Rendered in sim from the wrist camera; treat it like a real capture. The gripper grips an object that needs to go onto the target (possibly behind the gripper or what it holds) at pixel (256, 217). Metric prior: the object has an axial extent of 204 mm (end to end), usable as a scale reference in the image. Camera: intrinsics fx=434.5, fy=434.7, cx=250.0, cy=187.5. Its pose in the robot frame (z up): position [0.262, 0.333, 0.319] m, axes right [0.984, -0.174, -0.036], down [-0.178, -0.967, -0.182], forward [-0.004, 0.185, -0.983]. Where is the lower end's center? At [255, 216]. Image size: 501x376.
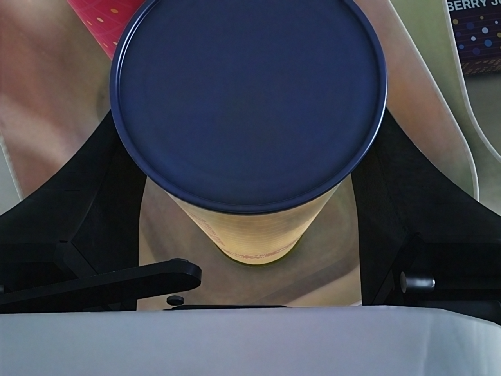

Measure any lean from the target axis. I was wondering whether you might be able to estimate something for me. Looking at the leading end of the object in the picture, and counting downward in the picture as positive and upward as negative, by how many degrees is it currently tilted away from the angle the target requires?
+2.7°

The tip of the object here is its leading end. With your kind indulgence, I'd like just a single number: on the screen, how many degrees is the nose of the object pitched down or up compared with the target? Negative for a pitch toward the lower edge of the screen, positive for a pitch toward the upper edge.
-2.7°

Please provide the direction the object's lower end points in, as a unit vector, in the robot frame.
[-0.02, -0.04, -1.00]

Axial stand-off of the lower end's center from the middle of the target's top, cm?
Can't tell exactly when looking along the axis: about 0.00 to 2.70 cm. A look from the side would settle it.
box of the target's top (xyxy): [207, 169, 305, 266]

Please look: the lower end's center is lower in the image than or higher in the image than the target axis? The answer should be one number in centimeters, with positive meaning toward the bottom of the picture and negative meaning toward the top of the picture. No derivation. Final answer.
+0.02
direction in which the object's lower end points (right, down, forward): [0.02, 0.23, 0.97]
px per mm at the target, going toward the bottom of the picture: 1.4

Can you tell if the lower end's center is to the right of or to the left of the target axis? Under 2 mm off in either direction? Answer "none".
none

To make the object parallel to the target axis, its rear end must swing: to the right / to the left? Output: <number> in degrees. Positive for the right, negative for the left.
-0.8
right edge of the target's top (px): [306, 216]

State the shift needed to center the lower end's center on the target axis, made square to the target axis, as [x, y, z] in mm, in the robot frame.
[0.4, 0.2, 0.0]

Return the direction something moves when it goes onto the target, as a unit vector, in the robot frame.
[0.00, 0.00, -1.00]
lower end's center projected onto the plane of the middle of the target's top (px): [256, 217]
